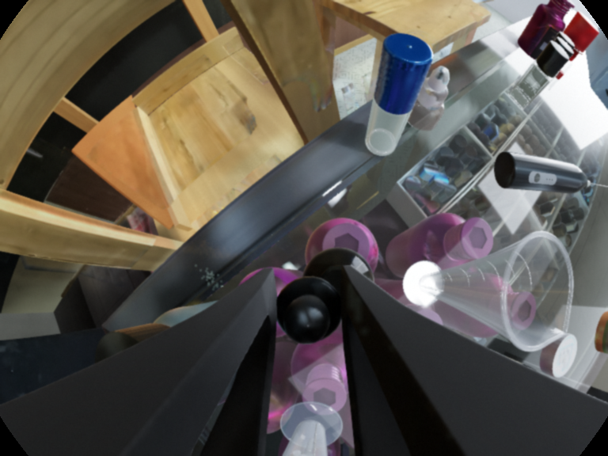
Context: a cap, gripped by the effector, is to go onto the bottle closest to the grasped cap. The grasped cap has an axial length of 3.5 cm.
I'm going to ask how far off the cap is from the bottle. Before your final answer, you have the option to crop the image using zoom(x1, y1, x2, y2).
zoom(210, 220, 390, 400)
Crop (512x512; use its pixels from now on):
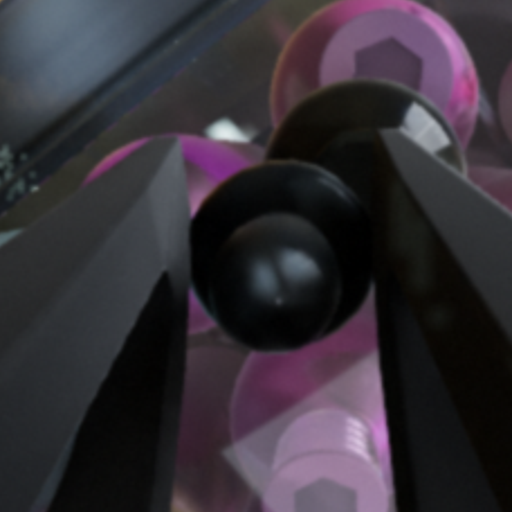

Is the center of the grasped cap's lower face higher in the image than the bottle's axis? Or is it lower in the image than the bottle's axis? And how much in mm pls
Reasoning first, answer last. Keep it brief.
Leading end at [283, 243], bottle at [367, 190]
Gap along the axis ≈ 3.3 mm
Pushed straight on, it lands at [285, 240]
Its miss has a component of 49.5 px down in the image
Scale that way ≈ 7.44 px/mm
Offset = 49.5 / 7.44 = 6.7 mm
Answer: 6.7 mm lower

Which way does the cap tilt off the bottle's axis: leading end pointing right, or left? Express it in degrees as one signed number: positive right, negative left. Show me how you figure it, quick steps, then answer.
Leading end at [283, 243]
30 mm back along its center line: [273, 291]
If it were straight, that would be at [251, 288]
The difference has a component of 22.5 px right
At about 11.46 px/mm, that's 22.5 / 11.46 = 2.0 mm
Its rear end leans asin(2.0 / 30) = 4° that way, so its leading end points left
Answer: -4
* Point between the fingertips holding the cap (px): [278, 180]
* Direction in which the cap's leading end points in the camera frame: [0.05, 0.17, 0.98]
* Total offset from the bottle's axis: 12.7 mm
